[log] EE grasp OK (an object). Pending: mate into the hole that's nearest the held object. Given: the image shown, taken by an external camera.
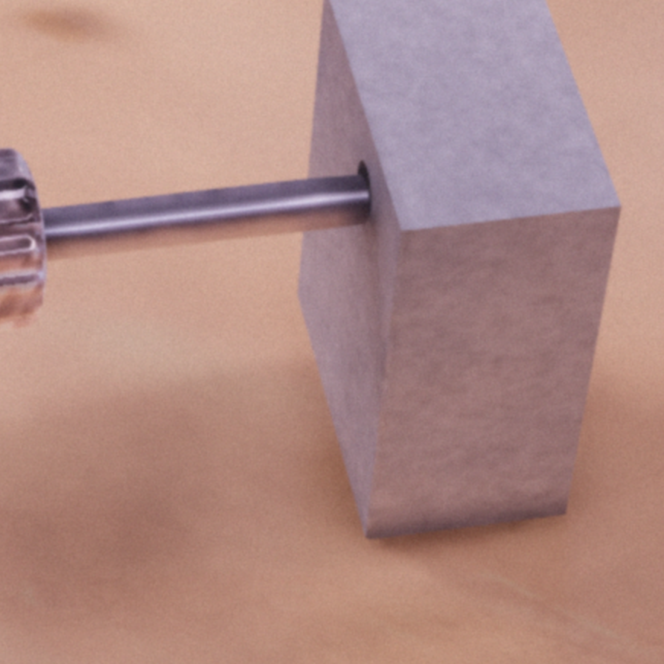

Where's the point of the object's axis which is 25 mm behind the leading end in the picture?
x=205, y=215
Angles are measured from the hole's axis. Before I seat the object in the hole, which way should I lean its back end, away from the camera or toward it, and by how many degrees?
Away from the camera, by 6 degrees.
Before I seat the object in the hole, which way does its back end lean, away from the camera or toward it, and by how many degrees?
Toward the camera, by 6 degrees.
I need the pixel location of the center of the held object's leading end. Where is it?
x=361, y=199
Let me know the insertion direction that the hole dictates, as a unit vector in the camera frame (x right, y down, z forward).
[0.98, -0.11, 0.16]
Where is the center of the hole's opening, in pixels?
x=364, y=188
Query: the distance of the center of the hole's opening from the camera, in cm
55.9 cm
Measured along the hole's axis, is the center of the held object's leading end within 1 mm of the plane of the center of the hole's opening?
Yes
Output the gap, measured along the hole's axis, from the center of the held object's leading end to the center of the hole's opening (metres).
0.0007
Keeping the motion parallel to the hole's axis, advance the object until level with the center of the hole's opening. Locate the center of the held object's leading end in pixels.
x=366, y=198
